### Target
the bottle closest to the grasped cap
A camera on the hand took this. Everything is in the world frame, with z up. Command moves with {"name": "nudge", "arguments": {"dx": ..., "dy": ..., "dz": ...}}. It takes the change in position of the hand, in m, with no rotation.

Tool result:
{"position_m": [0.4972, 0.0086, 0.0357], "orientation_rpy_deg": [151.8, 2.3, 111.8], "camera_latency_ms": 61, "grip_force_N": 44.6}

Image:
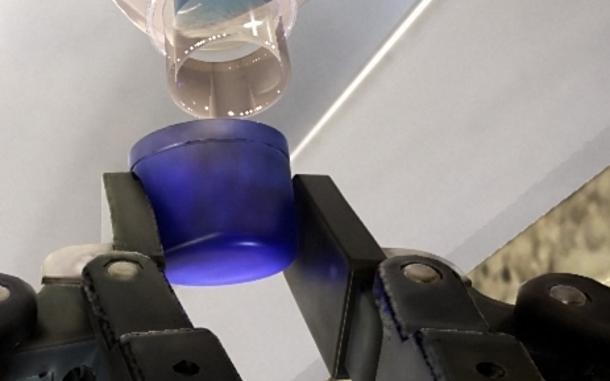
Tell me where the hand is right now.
[0.4972, 0.0086, 0.0357]
